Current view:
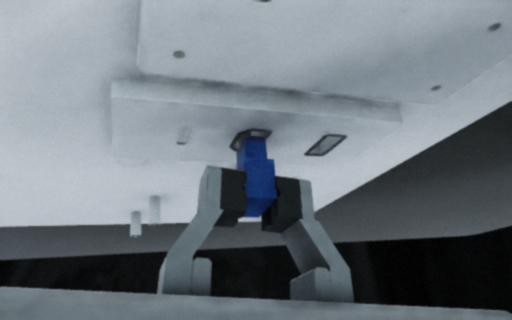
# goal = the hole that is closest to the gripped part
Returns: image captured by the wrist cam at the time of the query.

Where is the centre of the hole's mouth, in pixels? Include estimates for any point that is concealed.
(249, 141)
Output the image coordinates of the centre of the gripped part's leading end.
(249, 146)
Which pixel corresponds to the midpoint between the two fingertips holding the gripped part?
(254, 176)
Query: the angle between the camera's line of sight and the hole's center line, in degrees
65°
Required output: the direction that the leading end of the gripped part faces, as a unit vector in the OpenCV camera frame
[-0.08, -0.88, 0.46]
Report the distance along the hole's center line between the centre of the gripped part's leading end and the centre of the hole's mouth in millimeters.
3.4 mm
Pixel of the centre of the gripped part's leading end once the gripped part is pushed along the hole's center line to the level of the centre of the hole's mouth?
(248, 139)
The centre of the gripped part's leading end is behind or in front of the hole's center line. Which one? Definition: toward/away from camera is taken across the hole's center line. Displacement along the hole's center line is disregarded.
In front
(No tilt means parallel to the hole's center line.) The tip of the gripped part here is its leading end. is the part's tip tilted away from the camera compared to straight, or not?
yes
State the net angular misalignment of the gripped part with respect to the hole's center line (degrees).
6°
